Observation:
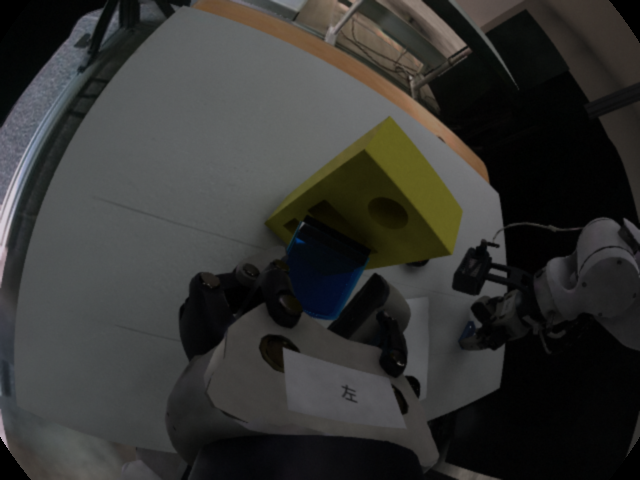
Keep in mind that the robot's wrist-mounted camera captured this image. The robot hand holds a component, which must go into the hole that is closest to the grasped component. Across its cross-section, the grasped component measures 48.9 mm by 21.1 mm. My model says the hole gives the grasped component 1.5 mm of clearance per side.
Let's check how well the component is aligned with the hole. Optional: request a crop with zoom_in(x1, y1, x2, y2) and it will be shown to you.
zoom_in(250, 180, 410, 340)
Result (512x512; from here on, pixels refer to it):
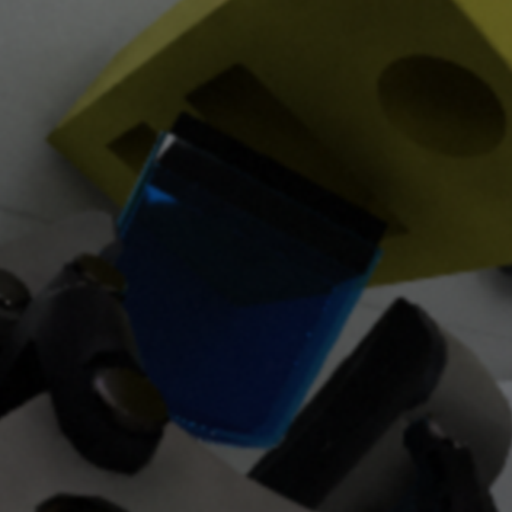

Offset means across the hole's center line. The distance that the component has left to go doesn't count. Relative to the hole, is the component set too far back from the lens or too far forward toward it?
Too far forward toward the lens, 3 mm.

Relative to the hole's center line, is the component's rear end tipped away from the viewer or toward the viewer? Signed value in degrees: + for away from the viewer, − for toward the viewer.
+12

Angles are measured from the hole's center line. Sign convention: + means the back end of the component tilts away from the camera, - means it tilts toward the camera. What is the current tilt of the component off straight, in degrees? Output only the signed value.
+12

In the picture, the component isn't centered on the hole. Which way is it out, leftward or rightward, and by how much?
Leftward, 2 mm

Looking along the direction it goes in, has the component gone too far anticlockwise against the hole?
Yes

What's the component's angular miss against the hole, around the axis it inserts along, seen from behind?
18 degrees counterclockwise

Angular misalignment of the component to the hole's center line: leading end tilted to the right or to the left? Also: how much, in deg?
Left, 5°

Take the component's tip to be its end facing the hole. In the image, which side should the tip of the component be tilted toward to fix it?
Right

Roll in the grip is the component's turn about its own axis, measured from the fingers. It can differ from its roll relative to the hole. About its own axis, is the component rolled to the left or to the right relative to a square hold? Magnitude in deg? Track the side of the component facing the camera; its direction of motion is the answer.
Left, 8°
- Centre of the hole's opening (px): [296, 163]
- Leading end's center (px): [277, 175]
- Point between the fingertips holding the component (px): [199, 311]
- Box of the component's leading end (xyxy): [172, 107, 390, 236]
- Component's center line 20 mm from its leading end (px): [234, 260]
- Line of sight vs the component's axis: 71°
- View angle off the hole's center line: 58°
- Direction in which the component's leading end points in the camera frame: [0.45, -0.85, 0.28]
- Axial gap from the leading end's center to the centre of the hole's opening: 7 mm
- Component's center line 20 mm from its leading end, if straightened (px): [229, 250]
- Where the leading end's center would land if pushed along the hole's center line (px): [292, 152]
